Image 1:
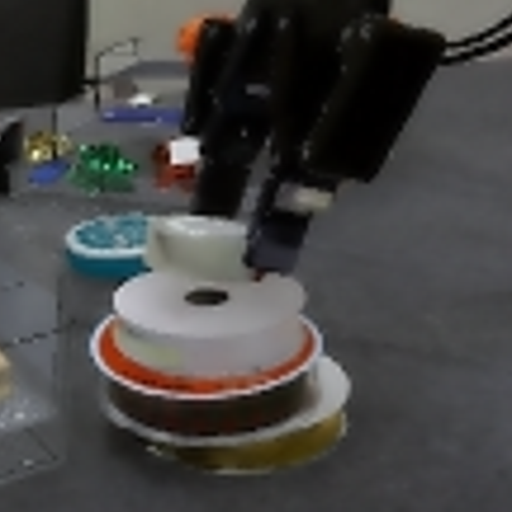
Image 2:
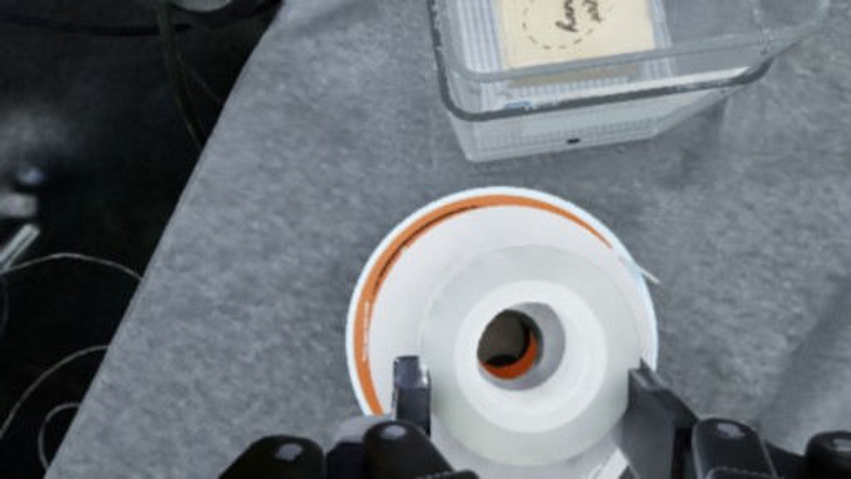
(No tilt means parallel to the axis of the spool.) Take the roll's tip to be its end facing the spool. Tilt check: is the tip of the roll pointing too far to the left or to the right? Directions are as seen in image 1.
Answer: left
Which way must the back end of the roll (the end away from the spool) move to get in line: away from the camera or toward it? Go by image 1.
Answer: Toward it
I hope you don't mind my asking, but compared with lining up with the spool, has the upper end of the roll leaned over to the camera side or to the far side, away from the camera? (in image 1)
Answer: Far side
